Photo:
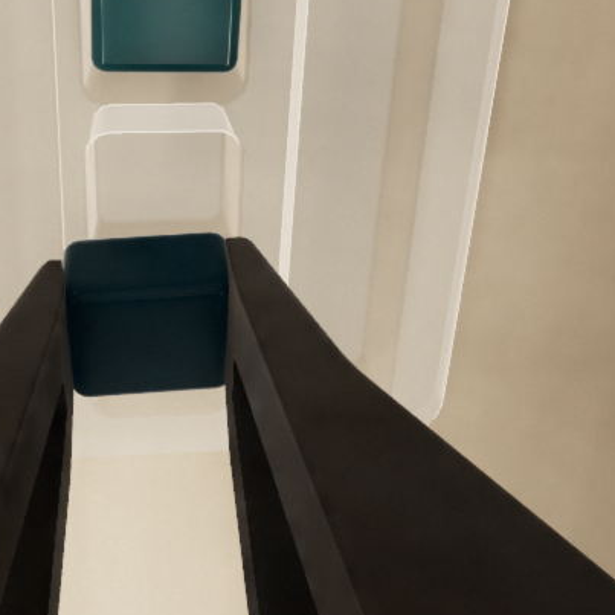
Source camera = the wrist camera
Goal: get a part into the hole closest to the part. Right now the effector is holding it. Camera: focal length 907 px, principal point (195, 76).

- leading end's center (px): (147, 285)
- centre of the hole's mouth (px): (163, 205)
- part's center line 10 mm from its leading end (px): (150, 348)
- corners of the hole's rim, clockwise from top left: (84, 134), (244, 132), (237, 270), (87, 274)
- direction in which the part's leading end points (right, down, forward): [-0.08, -0.57, 0.82]
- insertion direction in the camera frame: [-0.08, -0.40, 0.91]
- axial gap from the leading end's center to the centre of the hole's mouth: 15.0 mm
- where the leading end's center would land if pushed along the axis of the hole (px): (144, 222)
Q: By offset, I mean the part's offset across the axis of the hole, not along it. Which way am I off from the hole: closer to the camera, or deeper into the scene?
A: Deeper into the scene.
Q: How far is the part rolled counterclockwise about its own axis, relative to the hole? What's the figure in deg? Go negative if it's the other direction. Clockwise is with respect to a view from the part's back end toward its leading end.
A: 3
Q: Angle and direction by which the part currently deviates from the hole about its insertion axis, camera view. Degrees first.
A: 3° counterclockwise
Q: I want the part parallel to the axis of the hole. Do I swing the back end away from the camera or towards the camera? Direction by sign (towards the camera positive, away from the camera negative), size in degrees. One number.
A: 11
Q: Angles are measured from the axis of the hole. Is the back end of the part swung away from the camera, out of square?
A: Yes
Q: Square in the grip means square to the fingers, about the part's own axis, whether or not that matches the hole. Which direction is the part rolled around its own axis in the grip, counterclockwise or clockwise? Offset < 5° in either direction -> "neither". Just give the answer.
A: neither
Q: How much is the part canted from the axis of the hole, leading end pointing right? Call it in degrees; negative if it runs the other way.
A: 1
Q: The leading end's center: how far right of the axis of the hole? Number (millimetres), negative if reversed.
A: -3.0
